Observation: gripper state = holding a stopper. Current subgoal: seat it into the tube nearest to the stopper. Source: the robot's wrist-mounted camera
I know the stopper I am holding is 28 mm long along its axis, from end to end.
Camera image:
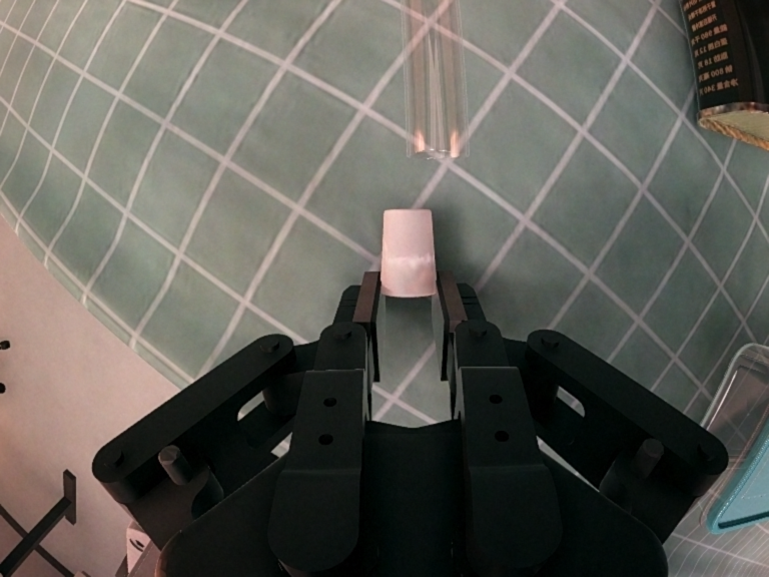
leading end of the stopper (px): (407, 210)
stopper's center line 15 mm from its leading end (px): (408, 254)
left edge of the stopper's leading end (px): (384, 210)
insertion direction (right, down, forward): [-0.03, -0.97, -0.23]
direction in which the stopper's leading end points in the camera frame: [-0.02, -0.99, -0.17]
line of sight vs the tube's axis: 82.9 degrees
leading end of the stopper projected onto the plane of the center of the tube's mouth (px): (406, 159)
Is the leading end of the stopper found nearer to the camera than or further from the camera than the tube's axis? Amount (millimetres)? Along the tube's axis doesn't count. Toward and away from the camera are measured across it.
Hard to tell from this view: somewhere between 1.0 mm nearer and 10.0 mm further. I'd look again from closer, or from another side.
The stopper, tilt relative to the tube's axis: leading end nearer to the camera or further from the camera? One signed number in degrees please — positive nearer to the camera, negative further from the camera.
-3.9
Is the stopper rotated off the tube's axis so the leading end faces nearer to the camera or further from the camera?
further
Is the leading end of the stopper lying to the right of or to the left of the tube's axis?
left
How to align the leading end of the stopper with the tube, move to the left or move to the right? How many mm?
10.4 mm right
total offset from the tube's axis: 12.2 mm
